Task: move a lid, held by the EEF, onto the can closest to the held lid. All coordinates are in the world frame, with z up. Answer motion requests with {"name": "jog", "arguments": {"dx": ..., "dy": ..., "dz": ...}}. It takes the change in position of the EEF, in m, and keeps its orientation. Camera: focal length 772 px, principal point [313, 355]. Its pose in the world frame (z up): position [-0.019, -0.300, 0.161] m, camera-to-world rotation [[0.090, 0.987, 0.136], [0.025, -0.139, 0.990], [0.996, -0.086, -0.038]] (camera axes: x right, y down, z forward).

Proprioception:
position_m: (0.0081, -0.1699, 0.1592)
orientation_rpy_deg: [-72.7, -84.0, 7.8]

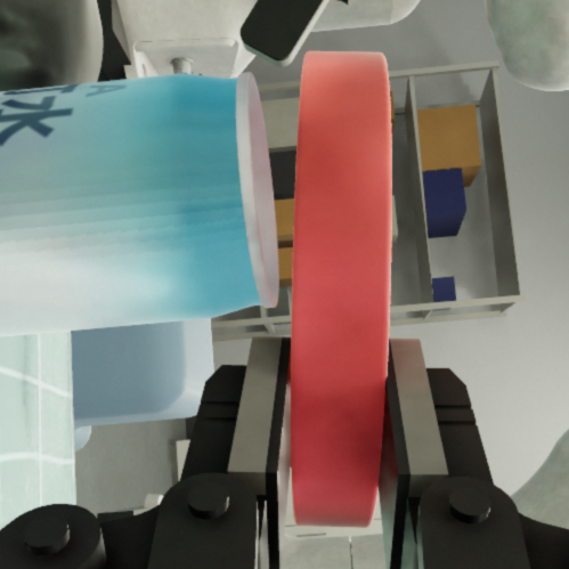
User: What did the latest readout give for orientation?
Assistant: [-72.7, -84.0, 7.8]
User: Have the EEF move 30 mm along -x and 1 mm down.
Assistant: {"name": "jog", "arguments": {"dx": -0.0300, "dy": 0.0000, "dz": -0.0010}}
